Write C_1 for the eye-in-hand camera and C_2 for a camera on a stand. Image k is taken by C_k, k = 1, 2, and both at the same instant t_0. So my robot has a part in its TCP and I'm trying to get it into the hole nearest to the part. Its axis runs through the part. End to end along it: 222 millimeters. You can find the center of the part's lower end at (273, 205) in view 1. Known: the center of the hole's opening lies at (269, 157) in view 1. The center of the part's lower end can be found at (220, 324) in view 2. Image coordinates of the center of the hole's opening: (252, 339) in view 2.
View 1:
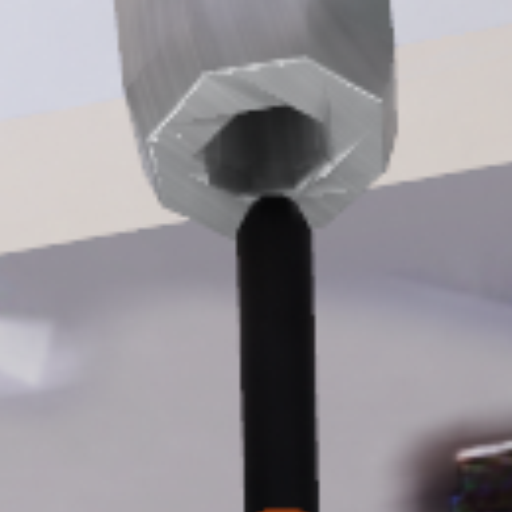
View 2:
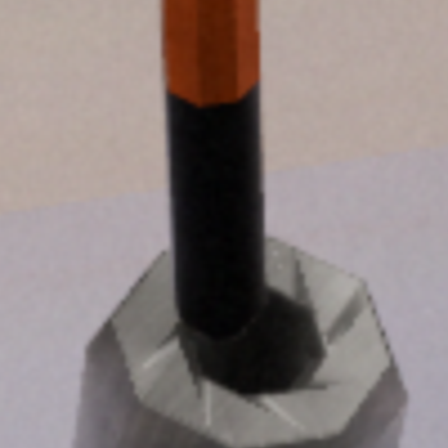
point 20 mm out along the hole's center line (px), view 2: (281, 172)
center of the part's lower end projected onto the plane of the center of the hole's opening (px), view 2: (217, 343)
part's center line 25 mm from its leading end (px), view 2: (212, 97)
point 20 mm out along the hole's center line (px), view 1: (292, 380)
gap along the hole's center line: 2.3 mm
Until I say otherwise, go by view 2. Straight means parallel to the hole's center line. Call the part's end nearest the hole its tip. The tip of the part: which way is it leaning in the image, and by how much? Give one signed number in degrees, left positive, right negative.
-8°
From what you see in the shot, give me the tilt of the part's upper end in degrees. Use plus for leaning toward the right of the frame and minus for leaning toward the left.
-8°
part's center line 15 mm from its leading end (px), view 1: (277, 380)
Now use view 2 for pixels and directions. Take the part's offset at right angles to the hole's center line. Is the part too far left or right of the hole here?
left
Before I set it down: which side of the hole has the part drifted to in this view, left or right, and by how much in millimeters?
Left, 2.7 millimeters
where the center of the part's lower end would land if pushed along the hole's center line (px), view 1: (270, 180)
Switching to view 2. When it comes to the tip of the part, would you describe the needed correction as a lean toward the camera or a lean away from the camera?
Away
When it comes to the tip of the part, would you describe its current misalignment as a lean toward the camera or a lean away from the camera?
Toward
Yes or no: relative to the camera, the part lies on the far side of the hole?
No
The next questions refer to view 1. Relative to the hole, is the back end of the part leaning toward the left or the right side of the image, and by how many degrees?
Toward the left side, 5 degrees
